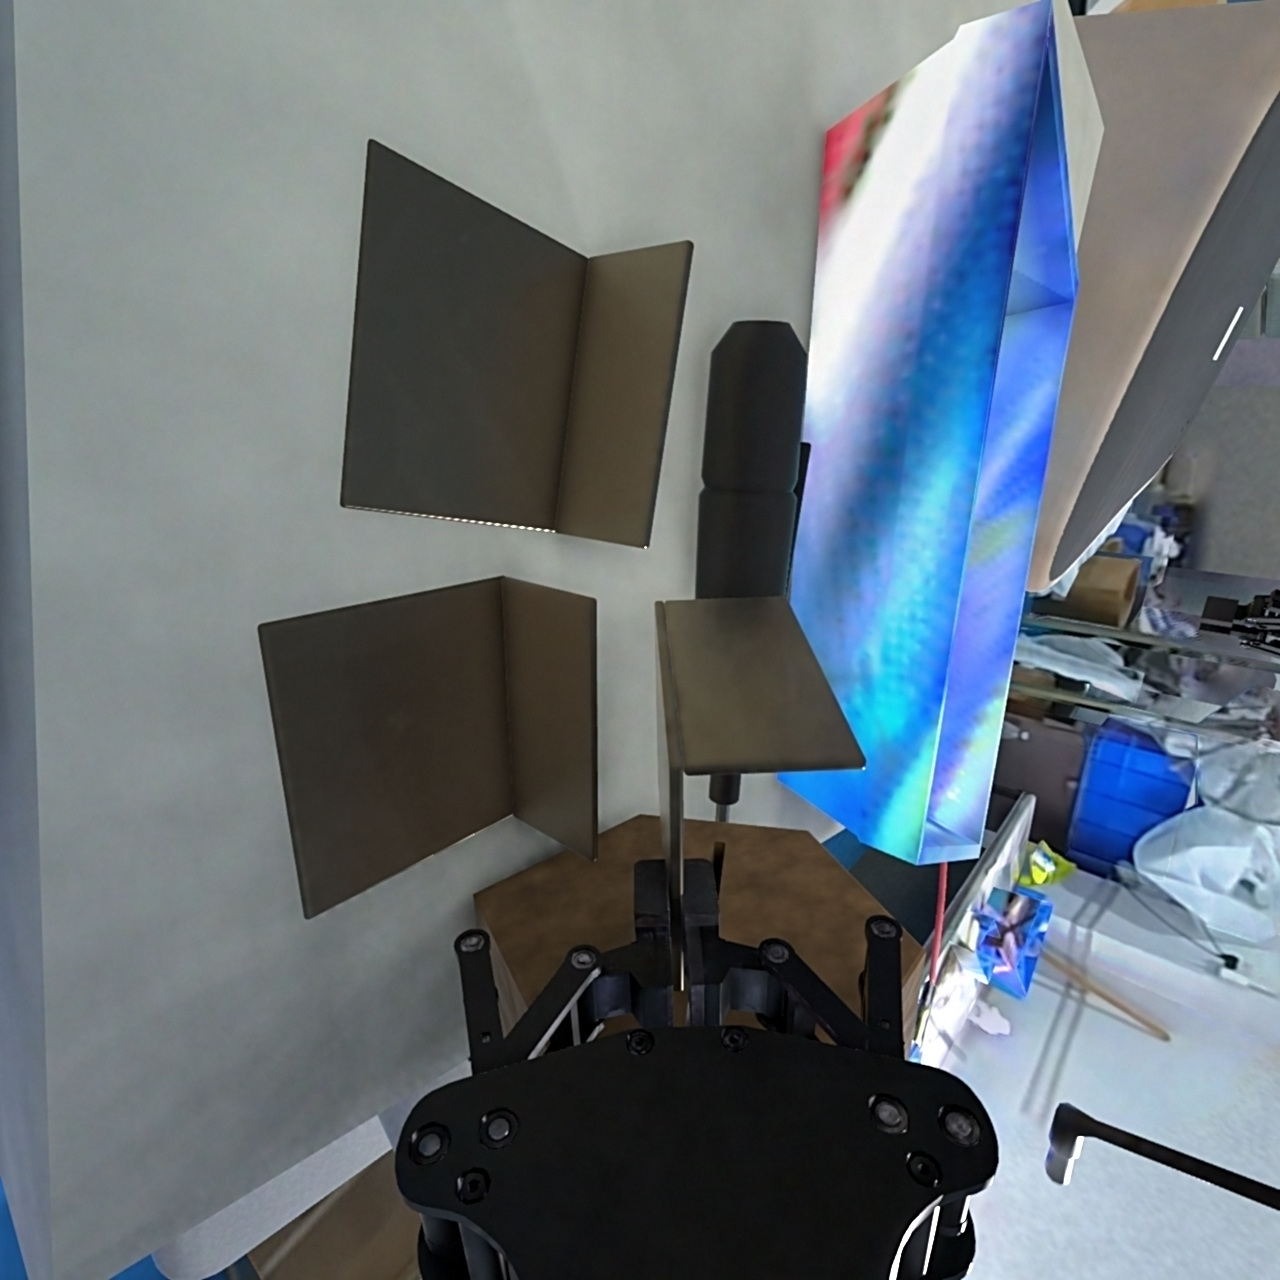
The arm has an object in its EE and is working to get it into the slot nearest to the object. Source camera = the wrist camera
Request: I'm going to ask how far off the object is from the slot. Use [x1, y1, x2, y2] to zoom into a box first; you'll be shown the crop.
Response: [310, 480, 1060, 1230]
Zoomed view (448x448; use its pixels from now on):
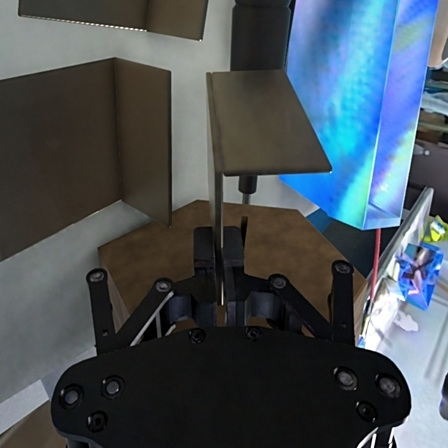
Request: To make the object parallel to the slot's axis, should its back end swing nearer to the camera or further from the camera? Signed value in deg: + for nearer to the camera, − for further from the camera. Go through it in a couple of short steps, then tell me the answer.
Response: Leading end at [214, 233]
50 mm back along its center line: [213, 150]
If it were straight, that would be at [214, 142]
The difference has a component of 7.4 px nearer to the camera
At about 1.0 px/mm, that's 7.4 / 1.0 = 7.4 mm
Its back end leans asin(7.4 / 50) = 9° that way, so its leading end points further from the camera
So: -9
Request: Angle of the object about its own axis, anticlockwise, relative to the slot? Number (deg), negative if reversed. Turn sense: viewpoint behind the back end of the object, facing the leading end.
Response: 12
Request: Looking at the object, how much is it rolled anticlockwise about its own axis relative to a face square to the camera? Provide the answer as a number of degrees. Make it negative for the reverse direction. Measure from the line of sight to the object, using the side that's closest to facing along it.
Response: 3
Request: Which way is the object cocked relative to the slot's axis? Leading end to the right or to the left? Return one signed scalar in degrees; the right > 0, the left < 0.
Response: 0
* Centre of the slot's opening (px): [237, 264]
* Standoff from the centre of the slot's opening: 16.6 mm
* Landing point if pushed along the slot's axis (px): [214, 260]
